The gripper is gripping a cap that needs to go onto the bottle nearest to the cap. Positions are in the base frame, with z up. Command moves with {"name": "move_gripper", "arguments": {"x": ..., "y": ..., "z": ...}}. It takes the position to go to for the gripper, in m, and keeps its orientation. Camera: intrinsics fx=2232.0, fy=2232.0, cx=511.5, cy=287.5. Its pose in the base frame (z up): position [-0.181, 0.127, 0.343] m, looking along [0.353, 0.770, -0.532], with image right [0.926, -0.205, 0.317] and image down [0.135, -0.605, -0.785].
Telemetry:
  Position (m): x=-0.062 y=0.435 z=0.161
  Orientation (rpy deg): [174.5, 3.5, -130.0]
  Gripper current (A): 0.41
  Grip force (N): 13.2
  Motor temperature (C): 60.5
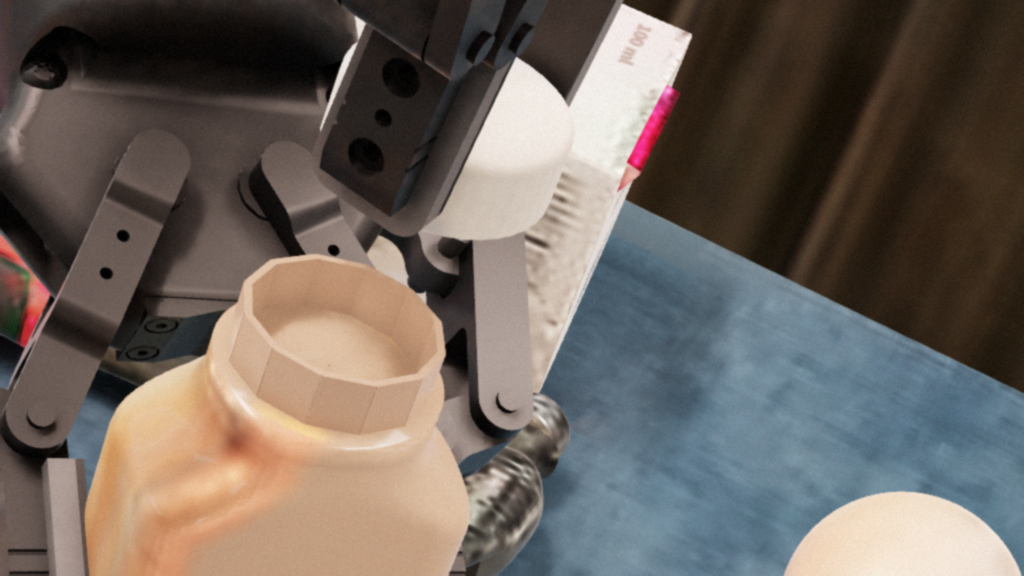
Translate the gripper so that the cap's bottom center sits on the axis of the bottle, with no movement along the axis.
{"name": "move_gripper", "arguments": {"x": -0.075, "y": 0.415, "z": 0.161}}
